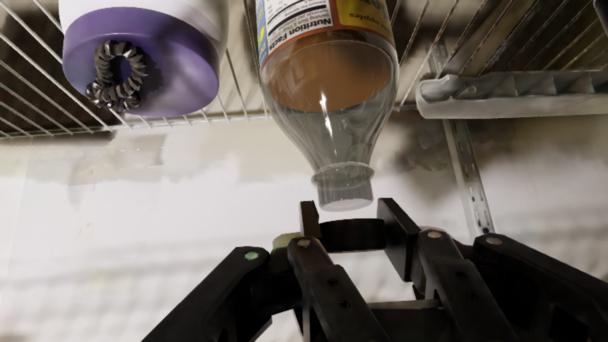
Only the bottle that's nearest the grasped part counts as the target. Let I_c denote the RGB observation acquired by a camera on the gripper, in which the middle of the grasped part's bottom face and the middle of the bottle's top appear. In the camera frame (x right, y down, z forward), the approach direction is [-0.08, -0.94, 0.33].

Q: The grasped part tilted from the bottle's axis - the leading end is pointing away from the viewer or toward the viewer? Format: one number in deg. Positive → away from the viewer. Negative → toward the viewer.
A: -4
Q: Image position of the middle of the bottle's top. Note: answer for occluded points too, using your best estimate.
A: [346, 206]
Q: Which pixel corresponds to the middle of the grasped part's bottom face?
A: [350, 222]
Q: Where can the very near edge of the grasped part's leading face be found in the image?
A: [349, 218]
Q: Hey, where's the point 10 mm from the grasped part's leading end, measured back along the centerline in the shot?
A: [352, 245]
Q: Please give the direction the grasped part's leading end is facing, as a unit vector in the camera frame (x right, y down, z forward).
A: [-0.06, -0.96, 0.26]
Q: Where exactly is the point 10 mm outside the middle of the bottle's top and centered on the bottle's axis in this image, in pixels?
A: [348, 228]
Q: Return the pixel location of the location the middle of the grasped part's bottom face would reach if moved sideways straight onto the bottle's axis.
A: [348, 221]
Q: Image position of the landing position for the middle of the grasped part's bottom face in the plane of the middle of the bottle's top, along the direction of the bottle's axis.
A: [348, 207]
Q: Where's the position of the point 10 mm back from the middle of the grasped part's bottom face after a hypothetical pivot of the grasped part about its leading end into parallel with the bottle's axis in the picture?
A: [353, 245]
